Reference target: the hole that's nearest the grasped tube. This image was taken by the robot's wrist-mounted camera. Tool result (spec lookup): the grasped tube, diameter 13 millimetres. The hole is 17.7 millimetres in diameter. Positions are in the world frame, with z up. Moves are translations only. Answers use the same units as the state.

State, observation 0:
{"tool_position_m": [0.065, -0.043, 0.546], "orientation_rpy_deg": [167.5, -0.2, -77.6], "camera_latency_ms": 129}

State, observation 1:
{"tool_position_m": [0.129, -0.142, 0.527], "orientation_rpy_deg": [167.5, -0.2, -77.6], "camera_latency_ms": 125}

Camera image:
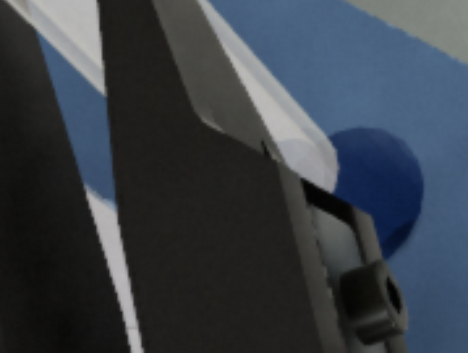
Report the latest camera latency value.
125 ms
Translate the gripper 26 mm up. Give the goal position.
[0.129, -0.142, 0.553]
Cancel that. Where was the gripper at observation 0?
[0.065, -0.043, 0.546]
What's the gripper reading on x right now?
0.129 m
